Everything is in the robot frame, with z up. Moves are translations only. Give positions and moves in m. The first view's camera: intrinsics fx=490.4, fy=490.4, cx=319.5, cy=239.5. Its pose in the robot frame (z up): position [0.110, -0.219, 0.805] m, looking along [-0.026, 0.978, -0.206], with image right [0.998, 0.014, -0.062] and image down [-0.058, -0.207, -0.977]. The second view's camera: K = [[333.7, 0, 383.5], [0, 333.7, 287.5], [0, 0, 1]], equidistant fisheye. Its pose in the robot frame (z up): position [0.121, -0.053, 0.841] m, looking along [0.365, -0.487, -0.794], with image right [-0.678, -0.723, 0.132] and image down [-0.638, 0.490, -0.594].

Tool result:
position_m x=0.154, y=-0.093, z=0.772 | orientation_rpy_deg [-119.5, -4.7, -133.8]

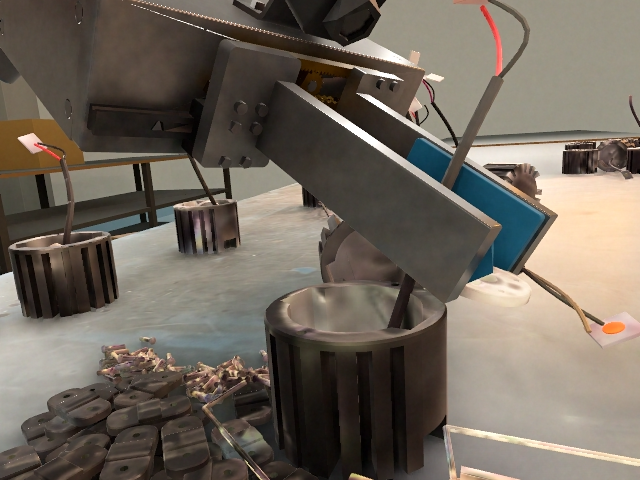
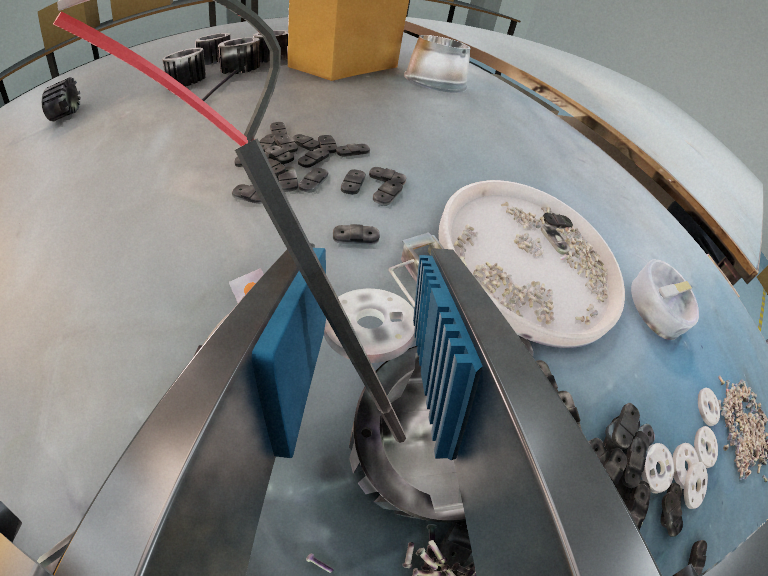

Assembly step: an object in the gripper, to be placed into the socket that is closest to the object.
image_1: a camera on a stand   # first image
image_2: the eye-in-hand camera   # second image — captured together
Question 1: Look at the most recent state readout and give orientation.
[-119.5, -4.7, -133.8]
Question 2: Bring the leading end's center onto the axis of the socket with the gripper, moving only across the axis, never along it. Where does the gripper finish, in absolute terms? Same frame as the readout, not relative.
x=0.119, y=-0.091, z=0.772
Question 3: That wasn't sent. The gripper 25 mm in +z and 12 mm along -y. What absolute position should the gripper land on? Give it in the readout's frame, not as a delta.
x=0.154, y=-0.105, z=0.797
